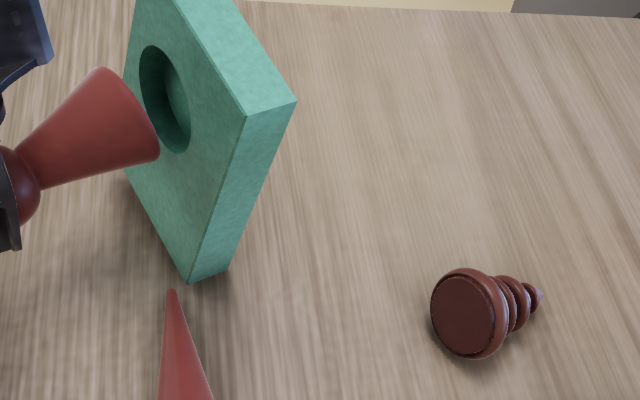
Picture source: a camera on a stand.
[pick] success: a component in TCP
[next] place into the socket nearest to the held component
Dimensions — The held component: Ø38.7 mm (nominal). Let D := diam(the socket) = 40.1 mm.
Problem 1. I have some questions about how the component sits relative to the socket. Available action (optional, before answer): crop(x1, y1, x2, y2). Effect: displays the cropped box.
crop(0, 0, 300, 300)
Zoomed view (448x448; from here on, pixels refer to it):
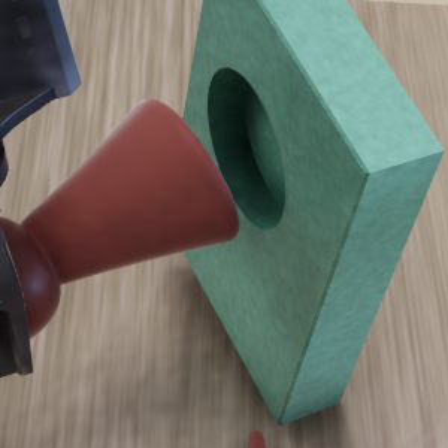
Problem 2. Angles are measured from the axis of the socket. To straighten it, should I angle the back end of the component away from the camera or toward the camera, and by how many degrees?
Toward the camera, 5 degrees
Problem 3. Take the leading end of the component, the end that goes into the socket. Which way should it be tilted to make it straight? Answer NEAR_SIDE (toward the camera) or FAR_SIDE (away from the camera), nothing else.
FAR_SIDE
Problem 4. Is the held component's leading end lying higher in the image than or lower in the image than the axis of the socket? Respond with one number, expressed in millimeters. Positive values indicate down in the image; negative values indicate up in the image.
1
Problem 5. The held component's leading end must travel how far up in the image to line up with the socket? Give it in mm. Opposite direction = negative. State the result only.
1
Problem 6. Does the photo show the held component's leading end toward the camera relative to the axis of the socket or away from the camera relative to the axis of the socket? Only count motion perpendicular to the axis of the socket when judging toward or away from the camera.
Away
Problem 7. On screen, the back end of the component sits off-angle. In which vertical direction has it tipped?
Down
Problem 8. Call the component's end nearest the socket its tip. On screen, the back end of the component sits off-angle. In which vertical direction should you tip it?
Up
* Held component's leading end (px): (195, 166)
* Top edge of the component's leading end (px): (152, 95)
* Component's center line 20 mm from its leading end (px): (124, 209)
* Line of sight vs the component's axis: 76°
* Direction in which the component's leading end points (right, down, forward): [0.76, -0.54, 0.35]
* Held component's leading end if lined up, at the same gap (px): (198, 162)
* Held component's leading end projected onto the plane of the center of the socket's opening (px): (242, 153)
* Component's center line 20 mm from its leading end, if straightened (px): (116, 188)
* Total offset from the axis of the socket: 2 mm
